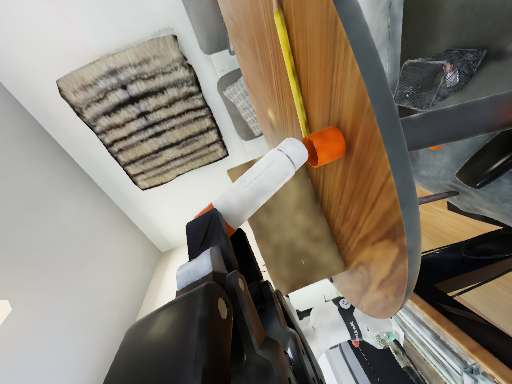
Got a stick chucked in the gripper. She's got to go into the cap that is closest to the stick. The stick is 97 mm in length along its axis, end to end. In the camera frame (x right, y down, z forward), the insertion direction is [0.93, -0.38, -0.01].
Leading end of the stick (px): x=297, y=148
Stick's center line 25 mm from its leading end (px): x=276, y=168
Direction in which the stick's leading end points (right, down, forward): [0.71, -0.68, 0.16]
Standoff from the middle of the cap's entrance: 8.9 mm
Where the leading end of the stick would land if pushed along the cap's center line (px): x=307, y=144
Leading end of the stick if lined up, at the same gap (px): x=300, y=156
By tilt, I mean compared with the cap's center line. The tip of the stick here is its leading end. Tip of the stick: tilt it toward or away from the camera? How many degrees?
Toward, 13°
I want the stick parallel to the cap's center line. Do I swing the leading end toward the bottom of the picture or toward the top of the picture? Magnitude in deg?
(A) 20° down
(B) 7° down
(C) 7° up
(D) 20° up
A
